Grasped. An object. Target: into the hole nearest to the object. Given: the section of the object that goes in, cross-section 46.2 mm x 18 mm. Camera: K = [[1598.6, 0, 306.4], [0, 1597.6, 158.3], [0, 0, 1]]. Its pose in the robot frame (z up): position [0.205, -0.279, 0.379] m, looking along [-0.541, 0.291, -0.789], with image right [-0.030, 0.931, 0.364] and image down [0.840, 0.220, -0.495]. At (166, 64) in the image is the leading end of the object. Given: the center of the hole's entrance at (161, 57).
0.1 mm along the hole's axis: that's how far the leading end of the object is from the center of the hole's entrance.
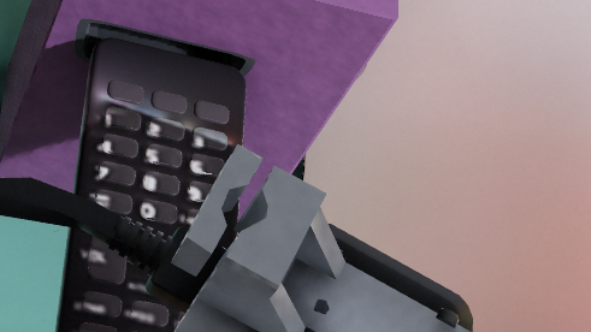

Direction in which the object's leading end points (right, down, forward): [0.03, -0.84, 0.54]
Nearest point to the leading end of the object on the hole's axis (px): (161, 57)
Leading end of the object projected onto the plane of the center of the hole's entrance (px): (166, 64)
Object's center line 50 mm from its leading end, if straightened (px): (152, 210)
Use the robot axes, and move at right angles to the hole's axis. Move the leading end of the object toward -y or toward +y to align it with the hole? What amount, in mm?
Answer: -y, 2.4 mm
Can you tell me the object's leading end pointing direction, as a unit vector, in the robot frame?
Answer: [-1.00, 0.00, 0.01]
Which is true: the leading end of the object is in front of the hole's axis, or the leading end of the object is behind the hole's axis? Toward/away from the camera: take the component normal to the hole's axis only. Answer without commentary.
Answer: Behind
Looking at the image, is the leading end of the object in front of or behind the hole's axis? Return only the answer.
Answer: Behind
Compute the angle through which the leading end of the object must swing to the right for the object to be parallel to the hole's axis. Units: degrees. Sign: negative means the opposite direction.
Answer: 0
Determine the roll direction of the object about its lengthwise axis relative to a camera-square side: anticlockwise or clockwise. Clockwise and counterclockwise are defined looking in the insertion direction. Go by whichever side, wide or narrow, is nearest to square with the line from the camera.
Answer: Clockwise
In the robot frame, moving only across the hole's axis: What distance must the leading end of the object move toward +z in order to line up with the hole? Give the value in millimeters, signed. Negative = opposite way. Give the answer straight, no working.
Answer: 2.7
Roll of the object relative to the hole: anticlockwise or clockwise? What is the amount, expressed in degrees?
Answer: Clockwise, 1 degree
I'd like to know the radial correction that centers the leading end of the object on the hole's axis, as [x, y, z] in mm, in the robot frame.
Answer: [0.0, -2.4, 2.7]
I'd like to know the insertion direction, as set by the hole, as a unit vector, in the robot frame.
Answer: [-1.00, 0.00, 0.00]
